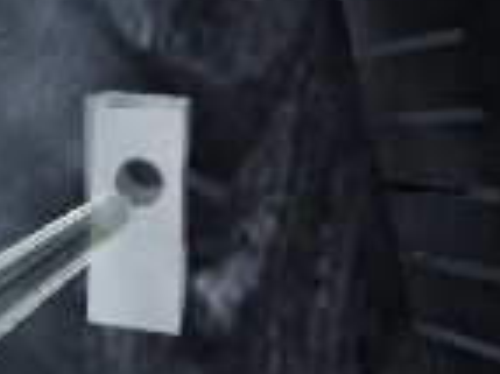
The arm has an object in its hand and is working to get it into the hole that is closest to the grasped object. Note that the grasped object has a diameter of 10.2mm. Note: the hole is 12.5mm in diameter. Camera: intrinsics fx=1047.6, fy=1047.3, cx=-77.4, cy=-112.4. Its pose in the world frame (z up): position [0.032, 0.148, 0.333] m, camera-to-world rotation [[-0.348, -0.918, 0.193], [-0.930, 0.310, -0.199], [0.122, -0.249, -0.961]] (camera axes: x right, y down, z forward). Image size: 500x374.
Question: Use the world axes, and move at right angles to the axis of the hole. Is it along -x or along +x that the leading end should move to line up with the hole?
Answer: +x
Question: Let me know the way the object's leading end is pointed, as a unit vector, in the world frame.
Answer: [-0.09, -0.46, -0.88]
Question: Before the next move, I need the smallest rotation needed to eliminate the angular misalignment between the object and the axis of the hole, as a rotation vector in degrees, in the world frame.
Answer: [2, -5, 2]
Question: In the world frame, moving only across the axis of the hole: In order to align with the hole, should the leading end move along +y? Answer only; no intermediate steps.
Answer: No
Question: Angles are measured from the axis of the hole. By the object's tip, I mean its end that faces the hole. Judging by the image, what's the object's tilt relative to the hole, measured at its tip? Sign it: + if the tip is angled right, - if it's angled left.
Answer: 4°
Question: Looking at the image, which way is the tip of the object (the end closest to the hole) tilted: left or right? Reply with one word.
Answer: right
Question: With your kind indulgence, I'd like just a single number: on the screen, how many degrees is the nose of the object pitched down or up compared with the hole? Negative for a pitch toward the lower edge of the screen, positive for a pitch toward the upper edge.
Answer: -4°
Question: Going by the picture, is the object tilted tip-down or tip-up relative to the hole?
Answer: tip-down
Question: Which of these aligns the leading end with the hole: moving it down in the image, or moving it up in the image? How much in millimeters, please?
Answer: Up, 6 mm
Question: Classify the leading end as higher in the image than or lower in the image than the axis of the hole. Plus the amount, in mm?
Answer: Lower, 6 mm
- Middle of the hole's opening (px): (138, 182)
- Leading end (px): (116, 211)
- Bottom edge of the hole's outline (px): (139, 207)
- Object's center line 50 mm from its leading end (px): (71, 242)
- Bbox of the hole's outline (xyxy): [114, 157, 163, 207]
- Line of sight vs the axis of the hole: 11°
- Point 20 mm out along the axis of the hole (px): (131, 197)
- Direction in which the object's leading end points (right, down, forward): [0.35, 0.16, 0.92]
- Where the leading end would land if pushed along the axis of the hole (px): (120, 203)
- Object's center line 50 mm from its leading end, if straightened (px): (88, 261)
